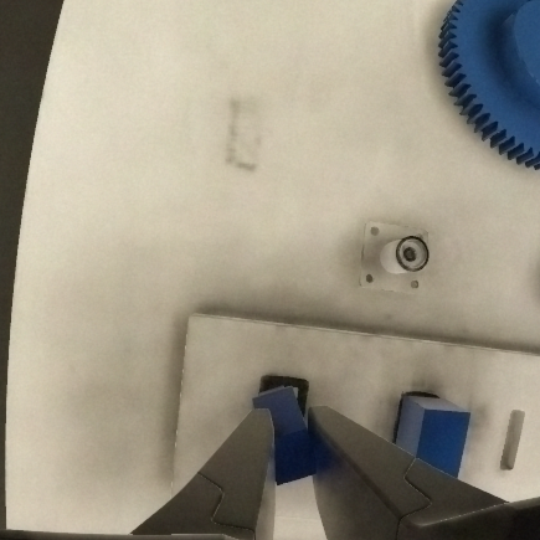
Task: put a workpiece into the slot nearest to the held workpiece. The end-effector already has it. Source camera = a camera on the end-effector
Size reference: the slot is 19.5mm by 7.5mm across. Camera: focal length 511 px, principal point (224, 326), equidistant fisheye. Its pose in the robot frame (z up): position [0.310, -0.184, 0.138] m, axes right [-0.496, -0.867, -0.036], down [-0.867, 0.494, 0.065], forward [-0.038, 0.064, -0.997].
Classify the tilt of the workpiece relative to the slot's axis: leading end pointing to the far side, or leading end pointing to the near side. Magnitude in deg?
0 degrees
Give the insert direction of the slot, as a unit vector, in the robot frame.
[0.00, 0.00, -1.00]
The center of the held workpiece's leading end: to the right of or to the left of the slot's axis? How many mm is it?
0.6 mm right
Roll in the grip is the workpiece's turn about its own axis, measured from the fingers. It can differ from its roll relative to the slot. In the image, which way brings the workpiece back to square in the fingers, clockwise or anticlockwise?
clockwise
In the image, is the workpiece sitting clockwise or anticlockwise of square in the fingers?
anticlockwise
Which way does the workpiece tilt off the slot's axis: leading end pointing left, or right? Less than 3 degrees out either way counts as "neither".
neither
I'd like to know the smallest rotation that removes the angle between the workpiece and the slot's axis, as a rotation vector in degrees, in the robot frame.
[0, 0, 0]
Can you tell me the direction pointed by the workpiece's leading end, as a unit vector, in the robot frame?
[0.00, 0.01, -1.00]
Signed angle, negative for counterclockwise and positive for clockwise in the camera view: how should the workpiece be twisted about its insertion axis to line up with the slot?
24°
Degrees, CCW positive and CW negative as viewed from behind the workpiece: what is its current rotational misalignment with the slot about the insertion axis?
24°
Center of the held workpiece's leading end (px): (281, 424)
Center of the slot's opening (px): (279, 424)
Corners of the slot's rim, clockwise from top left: (269, 384), (299, 387), (288, 462), (258, 459)
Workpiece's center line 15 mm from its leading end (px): (286, 441)
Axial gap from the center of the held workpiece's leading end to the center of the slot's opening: 0.3 mm
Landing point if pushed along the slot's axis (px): (281, 423)
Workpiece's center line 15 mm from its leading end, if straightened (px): (286, 441)
